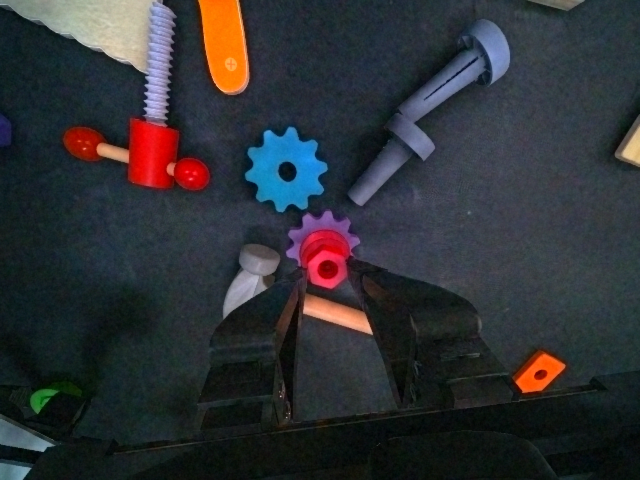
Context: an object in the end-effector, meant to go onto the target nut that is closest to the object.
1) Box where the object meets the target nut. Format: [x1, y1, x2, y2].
[270, 200, 390, 320]
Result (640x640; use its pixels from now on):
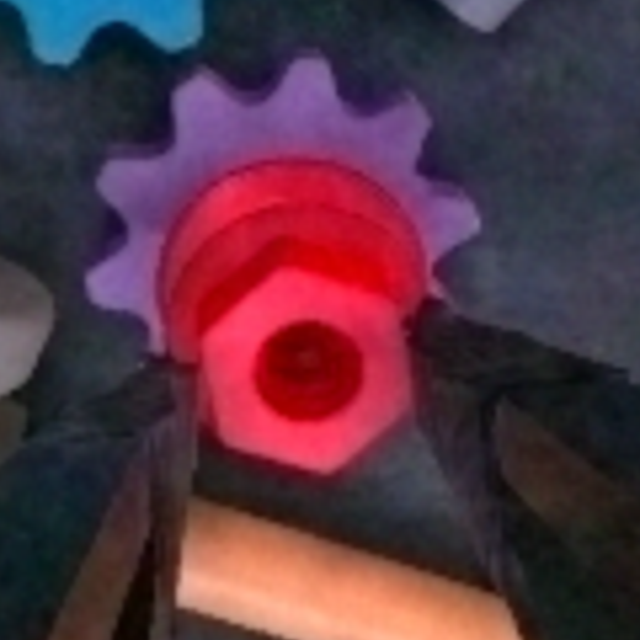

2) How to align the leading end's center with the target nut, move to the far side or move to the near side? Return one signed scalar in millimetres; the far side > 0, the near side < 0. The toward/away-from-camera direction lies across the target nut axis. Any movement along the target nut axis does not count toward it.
-5

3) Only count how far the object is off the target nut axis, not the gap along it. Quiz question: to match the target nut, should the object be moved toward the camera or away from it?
Toward it

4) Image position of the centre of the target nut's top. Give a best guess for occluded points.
(293, 293)

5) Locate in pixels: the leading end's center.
(300, 331)

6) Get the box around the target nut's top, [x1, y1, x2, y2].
[156, 159, 431, 418]

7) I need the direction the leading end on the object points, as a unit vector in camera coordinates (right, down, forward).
[-0.04, -0.29, 0.96]

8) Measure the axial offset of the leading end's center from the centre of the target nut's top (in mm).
0 mm

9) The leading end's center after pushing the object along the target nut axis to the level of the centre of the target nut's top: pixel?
(300, 331)

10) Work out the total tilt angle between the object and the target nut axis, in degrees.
0°
